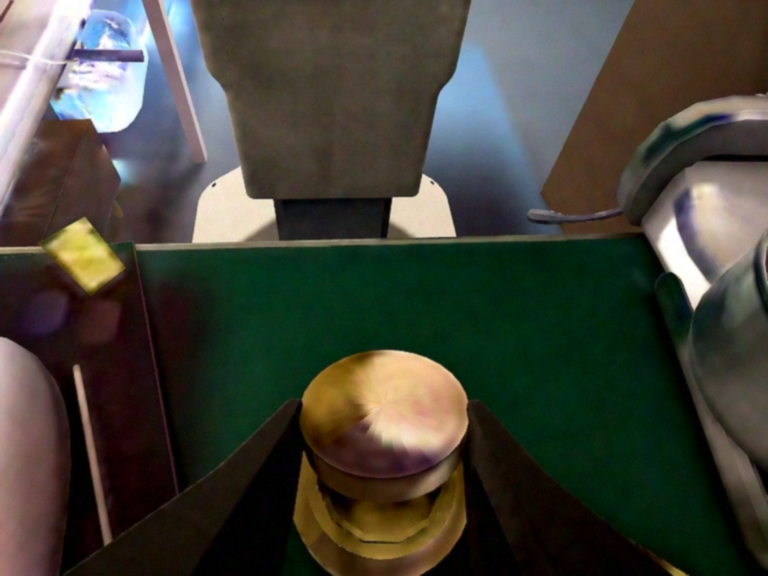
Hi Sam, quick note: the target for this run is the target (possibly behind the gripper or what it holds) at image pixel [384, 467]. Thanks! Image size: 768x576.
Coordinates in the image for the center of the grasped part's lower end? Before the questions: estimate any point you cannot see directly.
(384, 428)
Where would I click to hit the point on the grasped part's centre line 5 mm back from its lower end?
(384, 414)
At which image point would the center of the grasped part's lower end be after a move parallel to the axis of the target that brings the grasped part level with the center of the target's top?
(381, 440)
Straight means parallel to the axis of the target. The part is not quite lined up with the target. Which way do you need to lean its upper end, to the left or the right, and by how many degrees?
To the right, 12°
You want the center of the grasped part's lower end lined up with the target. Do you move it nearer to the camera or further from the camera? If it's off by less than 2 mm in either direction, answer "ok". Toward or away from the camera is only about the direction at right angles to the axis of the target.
Nearer
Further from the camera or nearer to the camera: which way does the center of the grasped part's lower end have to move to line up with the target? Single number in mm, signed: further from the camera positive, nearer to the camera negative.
-6.3
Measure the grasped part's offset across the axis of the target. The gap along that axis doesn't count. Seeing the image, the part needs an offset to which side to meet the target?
The right
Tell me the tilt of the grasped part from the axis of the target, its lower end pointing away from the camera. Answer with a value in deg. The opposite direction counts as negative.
-21
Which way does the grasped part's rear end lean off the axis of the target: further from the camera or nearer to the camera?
Further
